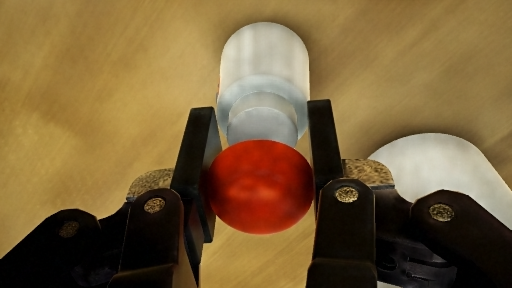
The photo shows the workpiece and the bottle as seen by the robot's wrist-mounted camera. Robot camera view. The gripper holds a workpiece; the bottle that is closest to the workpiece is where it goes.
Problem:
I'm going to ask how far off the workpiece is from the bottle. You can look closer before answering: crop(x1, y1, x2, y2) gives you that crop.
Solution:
crop(150, 50, 360, 260)
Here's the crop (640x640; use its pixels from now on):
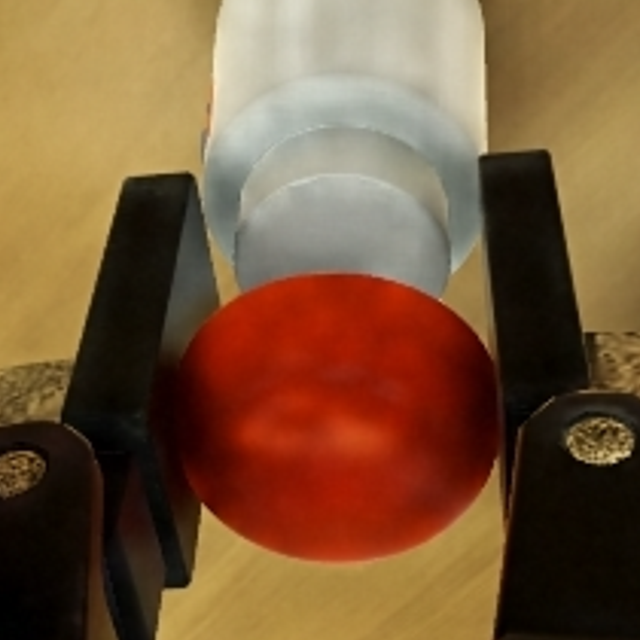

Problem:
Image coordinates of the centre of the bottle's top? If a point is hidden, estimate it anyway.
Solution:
(341, 269)

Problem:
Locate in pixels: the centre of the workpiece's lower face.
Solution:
(337, 397)

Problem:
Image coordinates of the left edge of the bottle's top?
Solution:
(230, 265)

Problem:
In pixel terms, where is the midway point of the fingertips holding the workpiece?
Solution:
(343, 239)

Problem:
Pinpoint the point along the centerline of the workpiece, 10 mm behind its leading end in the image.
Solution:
(334, 475)

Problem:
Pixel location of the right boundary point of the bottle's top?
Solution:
(451, 273)

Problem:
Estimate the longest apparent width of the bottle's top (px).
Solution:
216

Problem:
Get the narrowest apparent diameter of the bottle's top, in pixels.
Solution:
173

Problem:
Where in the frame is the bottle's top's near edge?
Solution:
(344, 176)

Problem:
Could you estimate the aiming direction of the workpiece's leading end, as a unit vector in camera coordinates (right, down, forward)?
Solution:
[0.04, -0.62, 0.79]

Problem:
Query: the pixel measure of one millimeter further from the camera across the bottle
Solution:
8.0

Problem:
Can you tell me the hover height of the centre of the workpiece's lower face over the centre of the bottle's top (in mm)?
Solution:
16.4

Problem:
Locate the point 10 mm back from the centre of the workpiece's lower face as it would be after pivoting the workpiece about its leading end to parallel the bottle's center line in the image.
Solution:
(334, 474)

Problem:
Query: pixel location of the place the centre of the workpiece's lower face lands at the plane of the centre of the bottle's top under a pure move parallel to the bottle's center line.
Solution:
(341, 289)

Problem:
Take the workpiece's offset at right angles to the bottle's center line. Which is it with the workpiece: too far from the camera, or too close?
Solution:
Too far from the camera, 2.4 mm.

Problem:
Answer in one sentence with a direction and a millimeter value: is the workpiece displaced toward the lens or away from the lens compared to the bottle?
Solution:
It is displaced 2.4 mm away from the lens.

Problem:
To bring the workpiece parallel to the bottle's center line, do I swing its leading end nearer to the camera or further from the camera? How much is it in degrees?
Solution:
1.0° further

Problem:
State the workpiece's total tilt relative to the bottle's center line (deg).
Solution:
1.0
